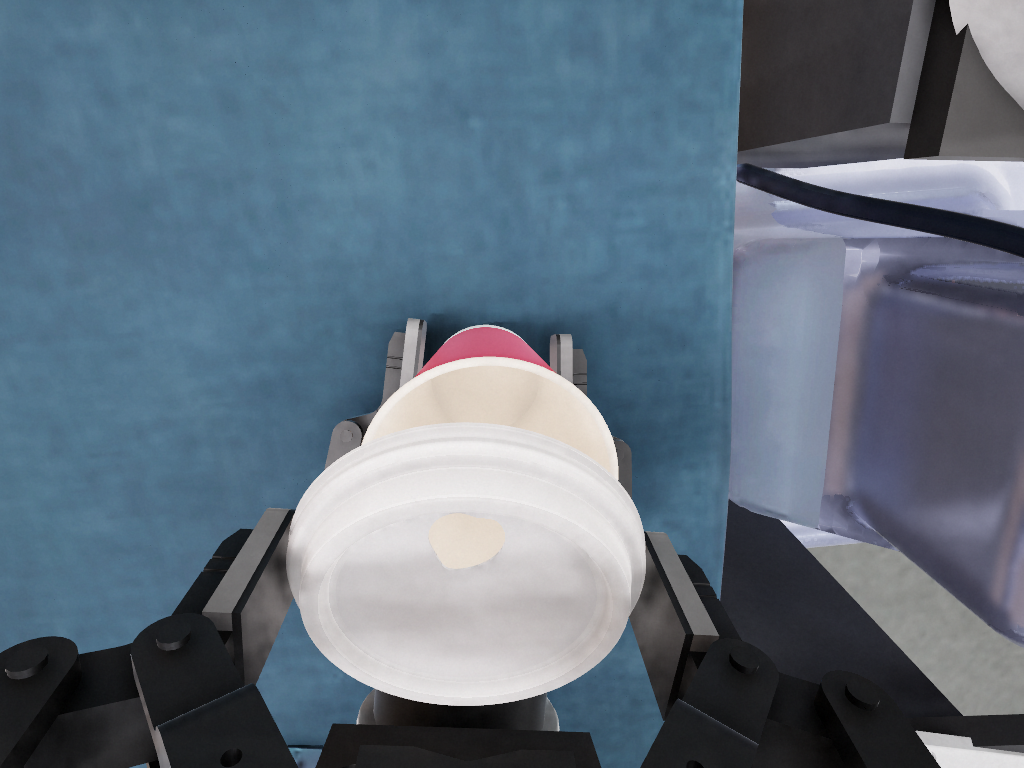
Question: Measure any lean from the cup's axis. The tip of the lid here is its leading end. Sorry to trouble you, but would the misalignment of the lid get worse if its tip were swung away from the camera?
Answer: No
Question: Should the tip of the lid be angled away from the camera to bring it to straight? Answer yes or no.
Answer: yes
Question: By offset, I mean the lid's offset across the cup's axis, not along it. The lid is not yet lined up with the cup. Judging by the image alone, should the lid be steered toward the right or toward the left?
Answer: Toward the right
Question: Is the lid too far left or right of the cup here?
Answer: left
